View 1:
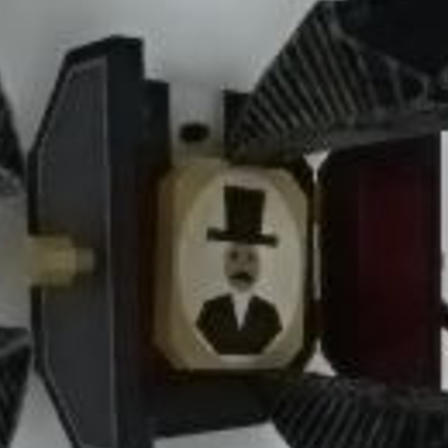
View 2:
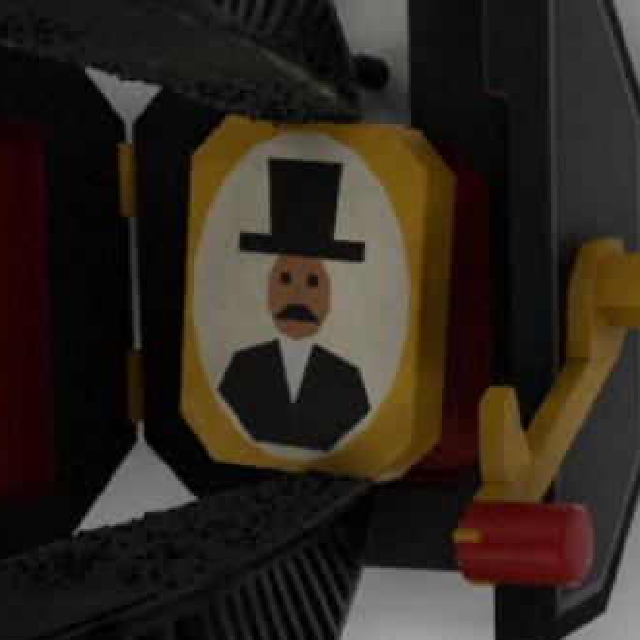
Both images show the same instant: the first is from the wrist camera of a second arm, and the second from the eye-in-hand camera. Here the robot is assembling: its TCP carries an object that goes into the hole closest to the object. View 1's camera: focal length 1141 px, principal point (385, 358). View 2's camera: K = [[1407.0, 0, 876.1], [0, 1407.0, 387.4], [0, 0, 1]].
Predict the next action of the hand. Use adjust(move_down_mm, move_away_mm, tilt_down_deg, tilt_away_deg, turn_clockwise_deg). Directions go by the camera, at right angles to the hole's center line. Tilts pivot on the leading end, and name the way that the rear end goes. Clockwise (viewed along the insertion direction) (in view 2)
adjust(2.4, 0.5, 1, -4, -5)
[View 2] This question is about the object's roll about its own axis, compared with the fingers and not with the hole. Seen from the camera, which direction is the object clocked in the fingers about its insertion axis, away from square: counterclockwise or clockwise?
clockwise
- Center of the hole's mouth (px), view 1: (202, 278)
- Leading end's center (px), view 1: (225, 268)
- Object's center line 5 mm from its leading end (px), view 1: (237, 267)
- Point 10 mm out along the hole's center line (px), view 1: (228, 278)
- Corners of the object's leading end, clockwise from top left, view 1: (158, 155), (292, 176), (285, 369), (151, 368)
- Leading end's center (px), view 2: (331, 297)
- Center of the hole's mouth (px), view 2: (362, 312)
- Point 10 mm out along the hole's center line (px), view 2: (322, 314)
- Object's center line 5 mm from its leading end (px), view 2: (308, 297)
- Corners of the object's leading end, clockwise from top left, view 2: (227, 117), (460, 133), (439, 482), (212, 450)
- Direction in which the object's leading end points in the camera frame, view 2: [0.28, -0.06, 0.96]
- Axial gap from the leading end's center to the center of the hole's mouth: 0.8 cm
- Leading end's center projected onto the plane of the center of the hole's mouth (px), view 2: (364, 296)
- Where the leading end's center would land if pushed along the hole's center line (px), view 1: (203, 268)
